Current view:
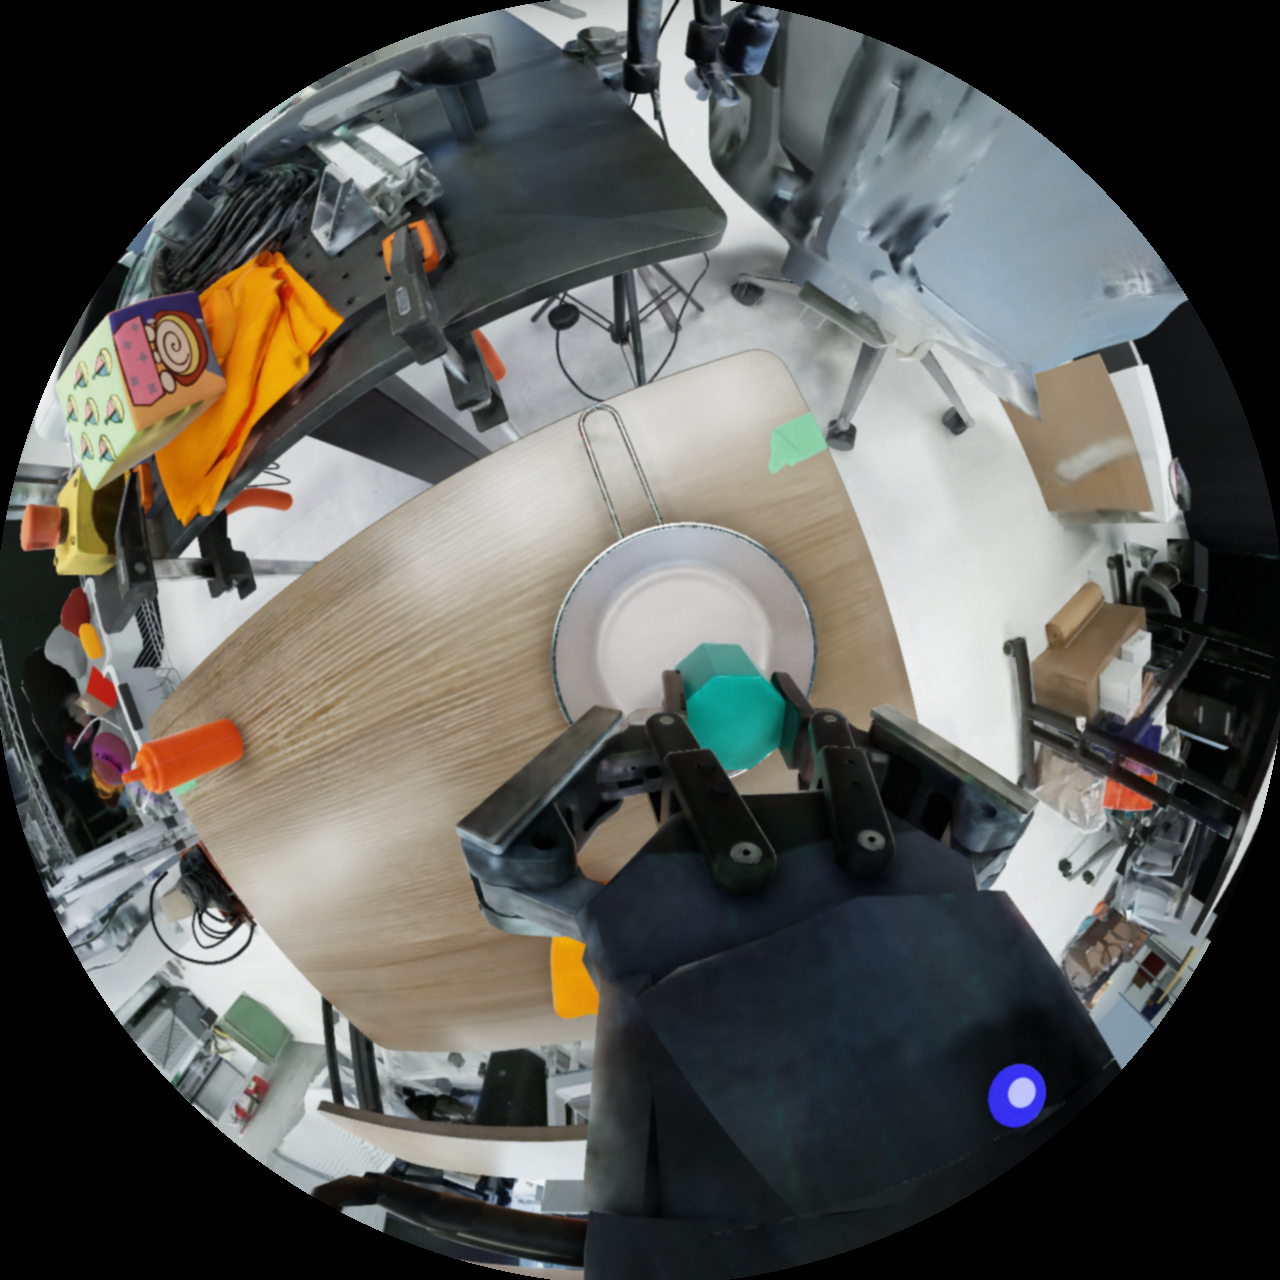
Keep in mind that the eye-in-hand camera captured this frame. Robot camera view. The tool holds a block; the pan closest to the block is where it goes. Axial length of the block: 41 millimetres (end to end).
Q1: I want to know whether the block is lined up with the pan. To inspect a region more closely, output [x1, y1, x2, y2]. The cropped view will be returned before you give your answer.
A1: [390, 410, 910, 930]
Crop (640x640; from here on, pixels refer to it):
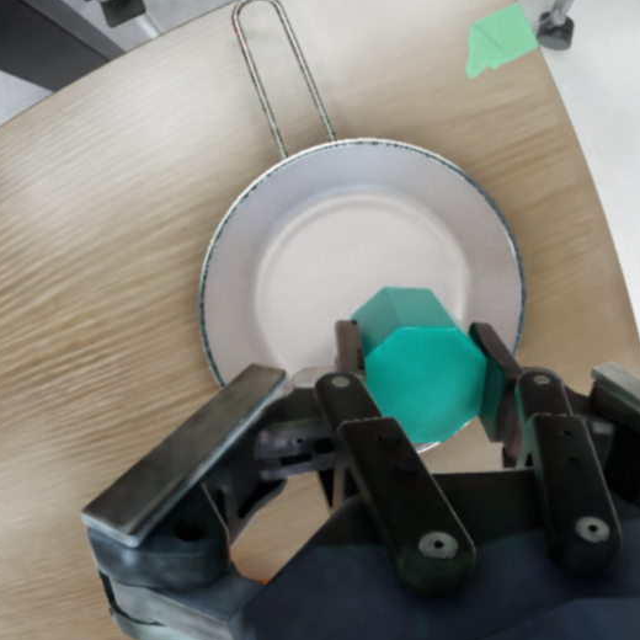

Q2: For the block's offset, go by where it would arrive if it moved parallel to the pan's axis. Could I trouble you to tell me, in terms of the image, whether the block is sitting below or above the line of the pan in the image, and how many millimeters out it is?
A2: Below, 3.5 mm

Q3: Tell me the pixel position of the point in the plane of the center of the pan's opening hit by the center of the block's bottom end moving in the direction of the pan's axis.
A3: (388, 319)

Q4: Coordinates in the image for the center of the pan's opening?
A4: (369, 311)

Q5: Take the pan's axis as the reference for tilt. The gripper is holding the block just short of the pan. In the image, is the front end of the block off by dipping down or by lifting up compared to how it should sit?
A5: up

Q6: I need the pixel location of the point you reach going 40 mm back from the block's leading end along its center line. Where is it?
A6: (423, 386)

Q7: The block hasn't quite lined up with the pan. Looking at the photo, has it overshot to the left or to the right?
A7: It has overshot to the right.

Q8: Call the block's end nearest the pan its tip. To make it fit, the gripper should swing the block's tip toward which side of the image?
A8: Left

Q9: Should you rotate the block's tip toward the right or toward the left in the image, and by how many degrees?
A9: Toward the left, 2.7°

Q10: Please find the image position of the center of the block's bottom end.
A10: (402, 337)

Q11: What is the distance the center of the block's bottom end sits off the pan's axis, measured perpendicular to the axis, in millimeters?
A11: 8.8 mm
